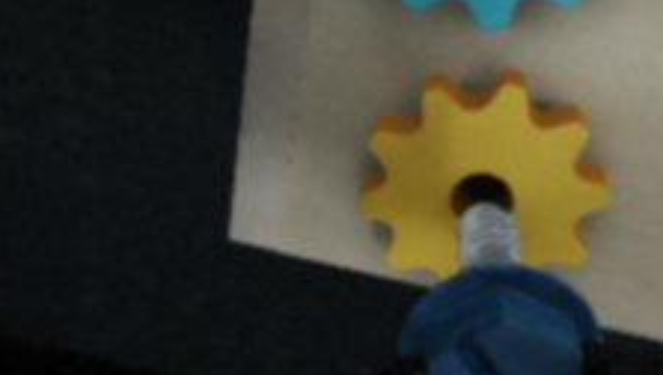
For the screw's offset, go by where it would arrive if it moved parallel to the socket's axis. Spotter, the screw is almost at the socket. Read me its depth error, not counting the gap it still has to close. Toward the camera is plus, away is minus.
-3.7 mm

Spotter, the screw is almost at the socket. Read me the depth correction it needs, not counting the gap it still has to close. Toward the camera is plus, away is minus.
+3.7 mm

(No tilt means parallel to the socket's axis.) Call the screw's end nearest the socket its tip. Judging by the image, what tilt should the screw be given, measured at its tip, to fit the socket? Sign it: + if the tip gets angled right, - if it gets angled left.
5°

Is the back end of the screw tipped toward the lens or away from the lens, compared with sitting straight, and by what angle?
Toward the lens, 3°

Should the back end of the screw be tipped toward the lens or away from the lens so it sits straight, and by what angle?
Away from the lens, 3°
